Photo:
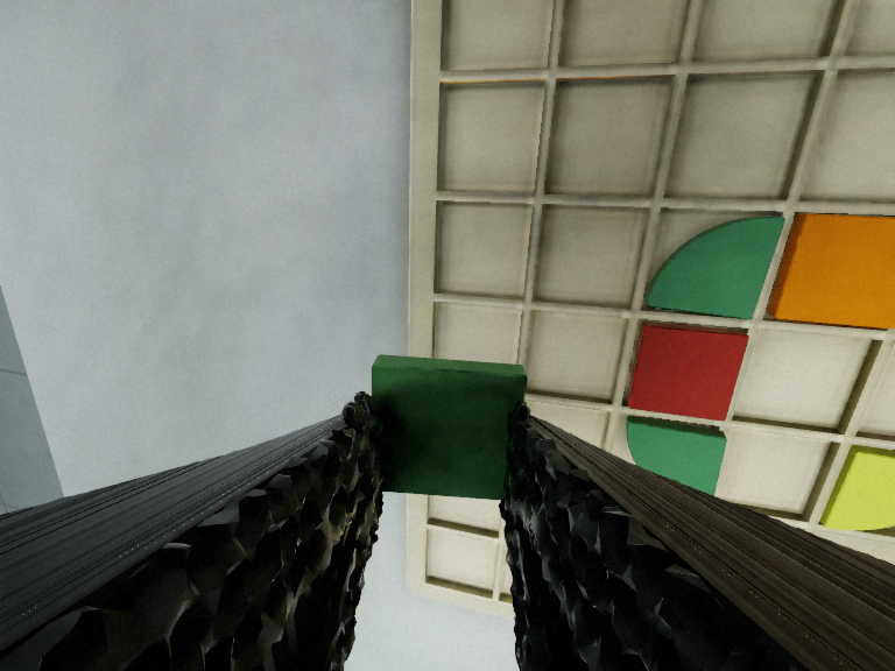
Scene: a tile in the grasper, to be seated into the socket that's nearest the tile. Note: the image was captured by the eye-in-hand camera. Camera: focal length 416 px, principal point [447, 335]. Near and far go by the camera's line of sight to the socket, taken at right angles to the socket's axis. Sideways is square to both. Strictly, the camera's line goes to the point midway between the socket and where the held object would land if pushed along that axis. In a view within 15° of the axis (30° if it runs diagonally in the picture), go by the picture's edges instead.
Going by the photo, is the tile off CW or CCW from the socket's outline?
It's off 2° CW.
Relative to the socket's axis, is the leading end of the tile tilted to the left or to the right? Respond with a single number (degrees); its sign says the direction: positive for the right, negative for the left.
-11
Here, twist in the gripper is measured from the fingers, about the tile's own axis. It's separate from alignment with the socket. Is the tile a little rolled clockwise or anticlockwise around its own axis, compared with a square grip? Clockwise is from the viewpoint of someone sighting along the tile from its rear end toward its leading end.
clockwise
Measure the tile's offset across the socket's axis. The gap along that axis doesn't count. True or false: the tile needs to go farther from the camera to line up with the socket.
True
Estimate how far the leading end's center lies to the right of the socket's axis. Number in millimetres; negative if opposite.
2.2
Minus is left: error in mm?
2.2 mm
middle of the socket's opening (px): [473, 346]
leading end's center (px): [445, 422]
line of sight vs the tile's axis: 32 deg
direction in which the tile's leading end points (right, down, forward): [0.03, -0.34, 0.94]
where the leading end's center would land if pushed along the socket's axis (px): [488, 333]
